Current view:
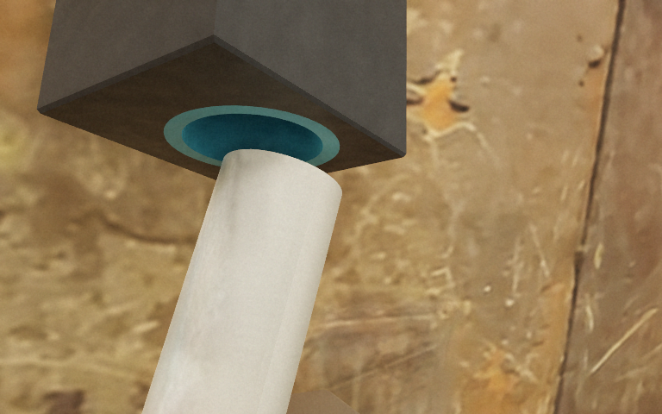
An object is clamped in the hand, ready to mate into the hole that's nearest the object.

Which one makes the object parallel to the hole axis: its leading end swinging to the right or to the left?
left

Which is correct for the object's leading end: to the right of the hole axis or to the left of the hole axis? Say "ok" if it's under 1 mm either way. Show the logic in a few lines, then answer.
Leading end at [283, 176], hole at [253, 143]
Gap along the axis ≈ 4.9 mm
Pushed straight in, it lands at [285, 145]
Its miss has a component of 31.9 px to the right
Scale that way ≈ 6.71 px/mm
Offset = 31.9 / 6.71 = 4.8 mm
Final answer: right

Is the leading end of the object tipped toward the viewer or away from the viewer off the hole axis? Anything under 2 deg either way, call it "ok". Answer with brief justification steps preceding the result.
If it were straight, the object would be seen about 71° from end-on
It's seen about 71° from end-on
Its rear end leans 71 - 71 = 0°
Final answer: ok
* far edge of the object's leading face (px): [280, 194]
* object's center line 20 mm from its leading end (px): [245, 307]
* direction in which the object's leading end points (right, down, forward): [0.24, -0.93, 0.29]
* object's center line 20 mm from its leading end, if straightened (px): [275, 312]
